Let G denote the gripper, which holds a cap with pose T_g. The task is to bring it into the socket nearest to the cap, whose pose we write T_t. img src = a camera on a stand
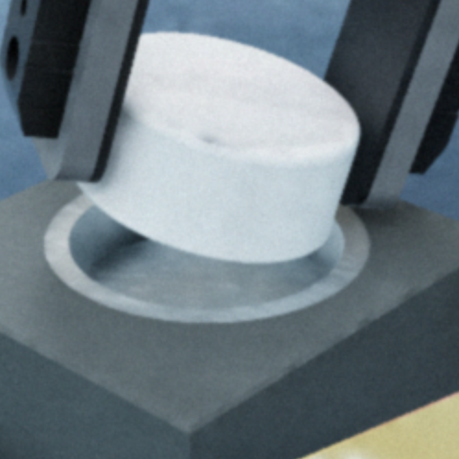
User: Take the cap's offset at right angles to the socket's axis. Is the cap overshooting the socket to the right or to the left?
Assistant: left
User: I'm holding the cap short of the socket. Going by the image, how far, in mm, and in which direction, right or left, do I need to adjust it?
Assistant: 0.8 mm, right
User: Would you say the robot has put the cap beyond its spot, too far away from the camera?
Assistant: Yes
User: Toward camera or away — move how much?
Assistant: 1.6 mm toward the camera.
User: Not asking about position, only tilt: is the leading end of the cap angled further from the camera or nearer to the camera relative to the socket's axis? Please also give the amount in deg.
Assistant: 0°
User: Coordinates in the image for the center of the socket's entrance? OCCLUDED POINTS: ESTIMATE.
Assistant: [205, 238]
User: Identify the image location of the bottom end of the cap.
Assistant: [199, 190]
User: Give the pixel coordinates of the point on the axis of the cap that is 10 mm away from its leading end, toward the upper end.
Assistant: [217, 132]
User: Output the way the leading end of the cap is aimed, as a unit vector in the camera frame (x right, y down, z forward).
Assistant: [-0.21, 0.85, 0.48]
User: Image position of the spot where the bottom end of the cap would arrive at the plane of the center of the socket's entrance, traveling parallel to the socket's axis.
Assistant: [199, 233]
